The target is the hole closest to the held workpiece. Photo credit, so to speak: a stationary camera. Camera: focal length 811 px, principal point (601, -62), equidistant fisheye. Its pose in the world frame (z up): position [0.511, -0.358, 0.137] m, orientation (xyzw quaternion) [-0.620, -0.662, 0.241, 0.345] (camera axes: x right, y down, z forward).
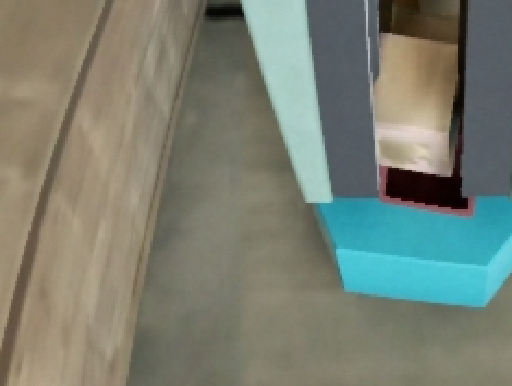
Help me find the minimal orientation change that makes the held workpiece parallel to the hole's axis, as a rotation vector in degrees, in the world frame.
[0, 0, 0]
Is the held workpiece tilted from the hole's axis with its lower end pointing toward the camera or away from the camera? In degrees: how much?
0°
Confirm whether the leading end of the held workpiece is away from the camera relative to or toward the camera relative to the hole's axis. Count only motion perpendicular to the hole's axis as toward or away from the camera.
Away
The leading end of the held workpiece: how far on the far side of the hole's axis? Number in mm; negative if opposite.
4.0
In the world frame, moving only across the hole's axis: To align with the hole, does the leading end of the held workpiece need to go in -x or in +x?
+x
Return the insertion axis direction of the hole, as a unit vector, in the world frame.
[0.00, 0.00, -1.00]
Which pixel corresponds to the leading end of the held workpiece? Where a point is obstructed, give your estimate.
(416, 124)
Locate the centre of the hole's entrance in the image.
(426, 151)
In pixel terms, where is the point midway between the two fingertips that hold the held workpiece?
(419, 139)
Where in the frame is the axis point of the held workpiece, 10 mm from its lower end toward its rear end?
(415, 89)
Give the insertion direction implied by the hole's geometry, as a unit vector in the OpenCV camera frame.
[-0.16, 0.75, 0.65]
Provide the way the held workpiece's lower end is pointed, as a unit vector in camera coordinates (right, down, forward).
[-0.16, 0.75, 0.65]
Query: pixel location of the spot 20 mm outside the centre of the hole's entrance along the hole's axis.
(426, 80)
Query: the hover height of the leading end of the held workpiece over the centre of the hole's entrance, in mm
2.5
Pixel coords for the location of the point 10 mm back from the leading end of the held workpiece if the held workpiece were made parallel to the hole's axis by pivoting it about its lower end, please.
(415, 89)
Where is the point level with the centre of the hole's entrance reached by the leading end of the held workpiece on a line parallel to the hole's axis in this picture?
(416, 132)
